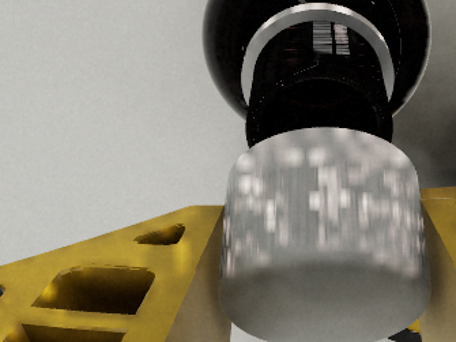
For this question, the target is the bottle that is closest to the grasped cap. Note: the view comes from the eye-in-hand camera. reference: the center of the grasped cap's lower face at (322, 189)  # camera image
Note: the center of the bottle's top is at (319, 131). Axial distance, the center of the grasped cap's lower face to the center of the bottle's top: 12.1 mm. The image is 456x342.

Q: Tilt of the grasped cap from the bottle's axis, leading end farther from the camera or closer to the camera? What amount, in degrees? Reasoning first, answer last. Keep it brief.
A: If it were straight, the grasped cap would be seen about 35° from end-on
It's seen about 53° from end-on
Its tail end leans 53 - 35 = 18° farther from the camera, so its leading end points closer to the camera
Final answer: closer, 18°
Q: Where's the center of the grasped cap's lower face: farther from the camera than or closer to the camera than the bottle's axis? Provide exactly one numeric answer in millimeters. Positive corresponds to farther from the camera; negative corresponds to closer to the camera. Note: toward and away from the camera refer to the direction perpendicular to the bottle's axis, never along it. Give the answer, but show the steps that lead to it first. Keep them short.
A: Leading end at (322, 189), bottle at (319, 131)
Gap along the axis ≈ 12.1 mm
Pushed straight on, it lands at (320, 146)
Its miss has a component of 14.9 px farther from the camera
Scale that way ≈ 5.42 px/mm
Offset = 14.9 / 5.42 = 2.7 mm
Final answer: +2.7
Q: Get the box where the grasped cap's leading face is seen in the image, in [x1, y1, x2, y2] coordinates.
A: [226, 126, 417, 240]
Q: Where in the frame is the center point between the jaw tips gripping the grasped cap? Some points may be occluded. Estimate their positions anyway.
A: (323, 231)
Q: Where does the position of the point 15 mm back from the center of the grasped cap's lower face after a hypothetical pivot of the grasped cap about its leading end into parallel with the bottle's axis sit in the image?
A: (324, 257)
